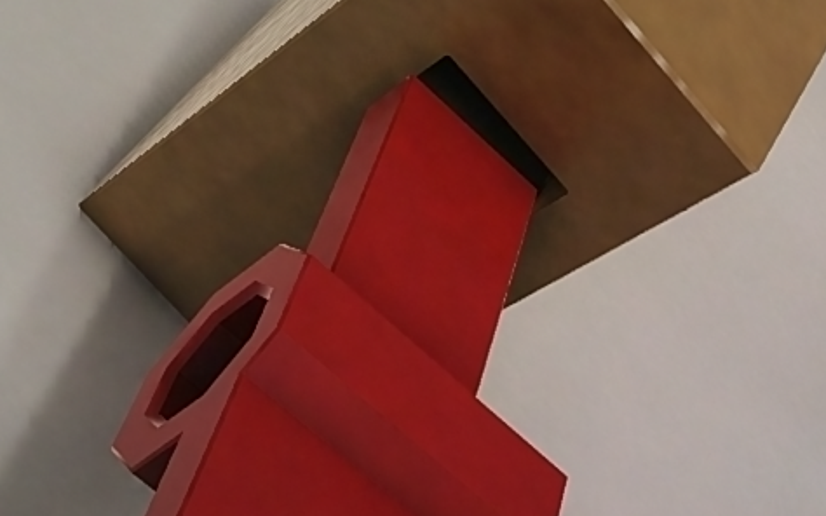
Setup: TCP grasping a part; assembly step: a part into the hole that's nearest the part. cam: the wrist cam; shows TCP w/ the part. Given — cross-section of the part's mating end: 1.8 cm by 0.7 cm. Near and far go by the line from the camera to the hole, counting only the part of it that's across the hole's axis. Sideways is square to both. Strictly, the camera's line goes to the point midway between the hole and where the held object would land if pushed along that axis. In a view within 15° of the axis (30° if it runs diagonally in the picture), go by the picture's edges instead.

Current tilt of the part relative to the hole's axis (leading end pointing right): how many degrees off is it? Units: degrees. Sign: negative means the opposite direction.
-11

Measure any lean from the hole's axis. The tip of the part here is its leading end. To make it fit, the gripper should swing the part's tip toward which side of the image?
Right

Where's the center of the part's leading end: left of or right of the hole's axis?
left

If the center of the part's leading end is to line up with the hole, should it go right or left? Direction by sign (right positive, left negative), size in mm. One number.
2

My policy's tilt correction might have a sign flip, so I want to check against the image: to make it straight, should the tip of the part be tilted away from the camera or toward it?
The tip should be tilted toward the camera.

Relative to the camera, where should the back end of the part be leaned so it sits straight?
Away from the camera

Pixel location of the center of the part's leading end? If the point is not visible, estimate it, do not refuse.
[453, 149]

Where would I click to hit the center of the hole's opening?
[484, 140]

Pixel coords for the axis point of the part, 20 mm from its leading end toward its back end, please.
[409, 272]

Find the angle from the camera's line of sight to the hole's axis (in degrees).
42

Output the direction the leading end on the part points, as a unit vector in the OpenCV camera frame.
[0.20, -0.61, 0.77]

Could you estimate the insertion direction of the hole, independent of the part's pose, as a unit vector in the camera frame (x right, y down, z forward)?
[0.41, -0.58, 0.71]

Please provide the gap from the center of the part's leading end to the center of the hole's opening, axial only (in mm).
3

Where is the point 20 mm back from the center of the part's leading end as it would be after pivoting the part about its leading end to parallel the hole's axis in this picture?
[364, 264]

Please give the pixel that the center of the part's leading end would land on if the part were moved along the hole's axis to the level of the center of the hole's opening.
[467, 130]
